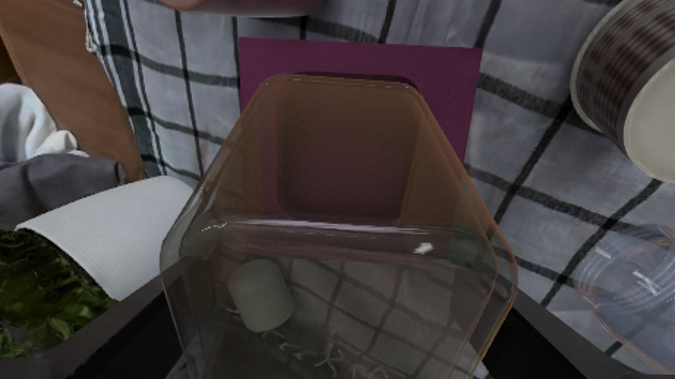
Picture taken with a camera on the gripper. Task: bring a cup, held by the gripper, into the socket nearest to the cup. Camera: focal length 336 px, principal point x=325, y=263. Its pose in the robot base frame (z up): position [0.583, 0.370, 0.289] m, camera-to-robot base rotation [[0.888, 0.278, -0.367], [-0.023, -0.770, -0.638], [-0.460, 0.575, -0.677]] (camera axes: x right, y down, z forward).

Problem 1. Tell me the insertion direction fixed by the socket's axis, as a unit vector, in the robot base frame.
[-0.42, -0.36, -0.84]
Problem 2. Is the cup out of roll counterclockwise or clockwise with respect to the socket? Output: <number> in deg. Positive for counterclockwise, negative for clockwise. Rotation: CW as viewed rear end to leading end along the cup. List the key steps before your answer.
Across its leading end, its midline runs from x=255, y=162 to x=414, y=173
Matched to the socket, that would run from x=255, y=164 to x=415, y=171
So it's rolled about 1° clockwise
Final answer: -1
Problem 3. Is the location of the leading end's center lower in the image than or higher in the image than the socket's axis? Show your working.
Leading end at x=335, y=168, socket at x=346, y=152
Gap along the axis ≈ 35.5 mm
Pushed straight in, it lands at x=334, y=164
Its miss has a component of 12.1 px toward the bottom of the picture
Scale that way ≈ 2.11 px/mm
Offset = 12.1 / 2.11 = 5.7 mm
Final answer: Lower
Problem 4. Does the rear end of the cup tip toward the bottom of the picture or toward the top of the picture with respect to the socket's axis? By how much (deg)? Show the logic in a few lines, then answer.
Leading end at x=335, y=168
50 mm back along its center line: x=333, y=235
If it were straight, that would be at x=336, y=177
The difference has a component of 59.4 px toward the bottom of the picture
At about 3.71 px/mm, that's 59.4 / 3.71 = 16.0 mm
Its rear end leans asin(16.0 / 50) = 19° that way, so its leading end points toward the top of the picture
Final answer: Down, 19°
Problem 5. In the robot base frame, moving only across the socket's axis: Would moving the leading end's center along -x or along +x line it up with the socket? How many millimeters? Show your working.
Move right ≈ 5.7 mm, along [0.90, -0.01, -0.44]
Move toward the bottom of the picture ≈ -5.7 mm, along [0.15, -0.93, 0.33]
x: 5.7 × 0.9 + -5.7 × 0.15 = 4.3 mm
Final answer: +x, 4.3 mm
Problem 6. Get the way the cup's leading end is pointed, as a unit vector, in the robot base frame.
[-0.43, -0.04, -0.90]
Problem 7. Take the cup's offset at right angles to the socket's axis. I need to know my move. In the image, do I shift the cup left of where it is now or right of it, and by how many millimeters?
Right of it, 5.7 mm
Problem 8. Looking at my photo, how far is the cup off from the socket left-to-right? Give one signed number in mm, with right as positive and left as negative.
-5.7 mm
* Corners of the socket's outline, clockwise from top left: x=276, y=69, x=426, y=76, x=407, y=224, x=276, y=218
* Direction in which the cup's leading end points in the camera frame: [0.03, -0.61, 0.79]
